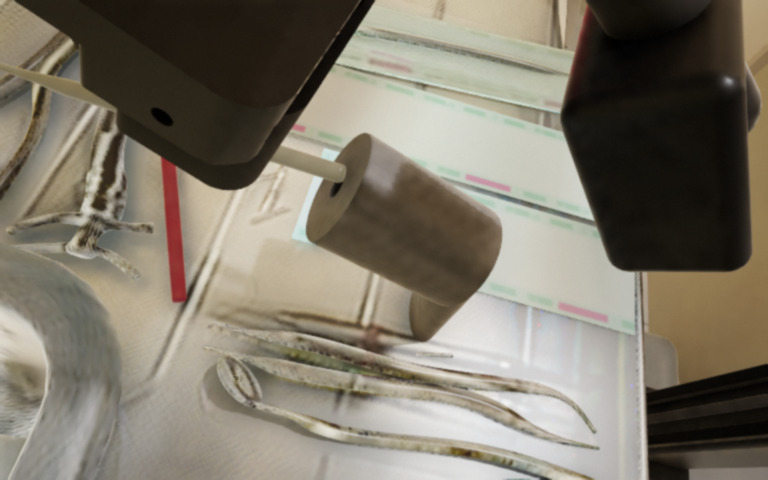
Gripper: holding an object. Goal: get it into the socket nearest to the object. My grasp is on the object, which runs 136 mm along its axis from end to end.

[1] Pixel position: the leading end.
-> (343, 174)
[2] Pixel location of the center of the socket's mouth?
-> (336, 186)
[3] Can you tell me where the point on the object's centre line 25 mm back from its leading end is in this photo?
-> (262, 149)
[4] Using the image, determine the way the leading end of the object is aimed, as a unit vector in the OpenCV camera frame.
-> [0.94, 0.31, -0.15]
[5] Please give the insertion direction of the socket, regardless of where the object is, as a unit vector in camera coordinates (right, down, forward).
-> [0.81, 0.42, 0.41]
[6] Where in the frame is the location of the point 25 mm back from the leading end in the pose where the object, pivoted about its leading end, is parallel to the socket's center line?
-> (261, 128)
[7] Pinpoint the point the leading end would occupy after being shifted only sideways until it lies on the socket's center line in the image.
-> (330, 183)
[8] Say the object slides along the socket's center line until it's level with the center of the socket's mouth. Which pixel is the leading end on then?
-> (349, 178)
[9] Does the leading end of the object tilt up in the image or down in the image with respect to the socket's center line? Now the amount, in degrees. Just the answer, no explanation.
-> 11° up
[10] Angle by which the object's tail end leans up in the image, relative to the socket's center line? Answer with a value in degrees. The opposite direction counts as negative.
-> -11
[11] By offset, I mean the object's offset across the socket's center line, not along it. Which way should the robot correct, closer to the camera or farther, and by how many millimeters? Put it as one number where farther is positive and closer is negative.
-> +7.2 mm
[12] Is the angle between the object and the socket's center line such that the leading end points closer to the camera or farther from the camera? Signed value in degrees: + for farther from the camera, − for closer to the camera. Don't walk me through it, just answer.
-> -33
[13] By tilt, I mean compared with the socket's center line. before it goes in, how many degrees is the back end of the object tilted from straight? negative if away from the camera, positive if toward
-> -33°
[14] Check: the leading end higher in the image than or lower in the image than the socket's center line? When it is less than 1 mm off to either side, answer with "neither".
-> Higher
